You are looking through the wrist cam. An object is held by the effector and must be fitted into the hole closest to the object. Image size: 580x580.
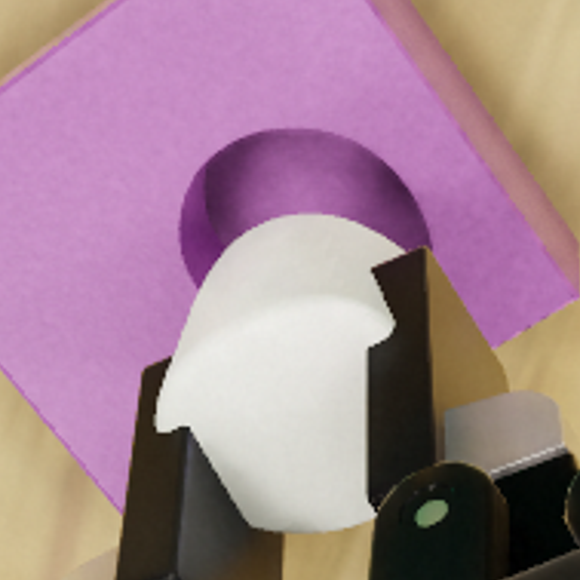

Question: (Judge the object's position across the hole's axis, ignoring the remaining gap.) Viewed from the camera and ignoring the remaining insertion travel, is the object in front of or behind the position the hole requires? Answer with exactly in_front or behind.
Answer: behind

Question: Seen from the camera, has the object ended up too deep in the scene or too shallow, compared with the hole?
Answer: Too deep

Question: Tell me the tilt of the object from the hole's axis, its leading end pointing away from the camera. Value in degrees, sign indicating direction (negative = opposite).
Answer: -1

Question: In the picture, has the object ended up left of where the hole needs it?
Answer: No

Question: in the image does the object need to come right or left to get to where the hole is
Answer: left

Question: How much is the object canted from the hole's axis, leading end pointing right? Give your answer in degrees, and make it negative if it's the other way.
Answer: 0
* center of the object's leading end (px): (329,316)
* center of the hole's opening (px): (306,242)
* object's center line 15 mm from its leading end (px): (313,368)
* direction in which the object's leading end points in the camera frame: [0.14, -0.43, 0.89]
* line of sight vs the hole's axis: 21°
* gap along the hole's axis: 14.8 mm
